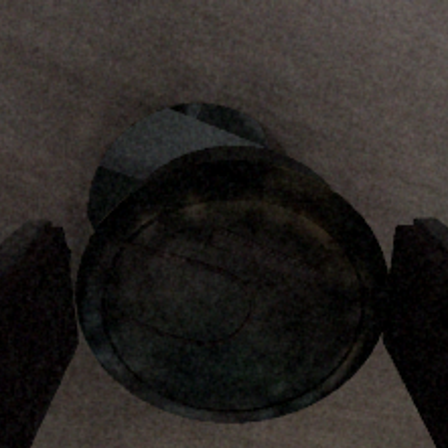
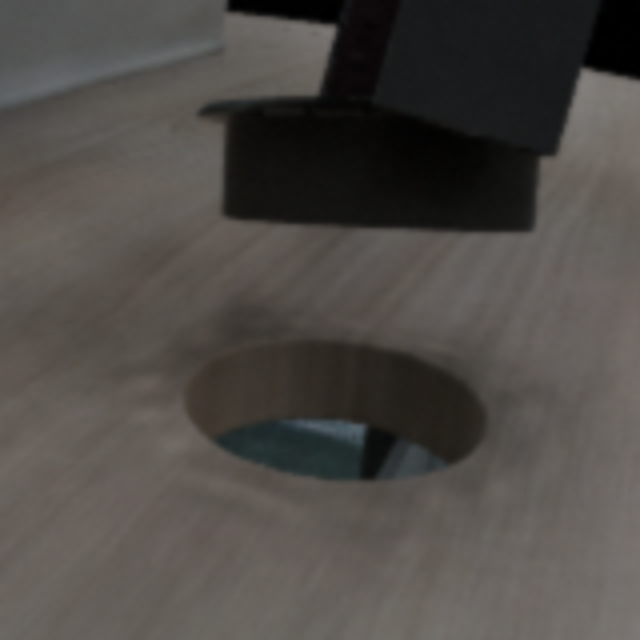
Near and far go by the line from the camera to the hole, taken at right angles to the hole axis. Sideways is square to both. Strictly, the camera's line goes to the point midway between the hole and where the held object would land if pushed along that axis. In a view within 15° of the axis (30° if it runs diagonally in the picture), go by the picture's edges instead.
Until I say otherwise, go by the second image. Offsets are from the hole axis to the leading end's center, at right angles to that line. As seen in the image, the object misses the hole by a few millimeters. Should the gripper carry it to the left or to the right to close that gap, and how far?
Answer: To the left, 3 mm
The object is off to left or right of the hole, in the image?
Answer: Right
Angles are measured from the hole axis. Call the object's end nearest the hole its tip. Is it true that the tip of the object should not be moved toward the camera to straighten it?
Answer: Yes
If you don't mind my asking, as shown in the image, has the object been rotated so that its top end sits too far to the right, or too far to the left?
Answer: Its top end sits 4.5° too far to the left.
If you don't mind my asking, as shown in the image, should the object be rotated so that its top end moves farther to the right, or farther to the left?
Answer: Its top end should move 4.5° farther to the right.
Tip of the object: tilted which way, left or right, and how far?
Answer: 4.5° to the right
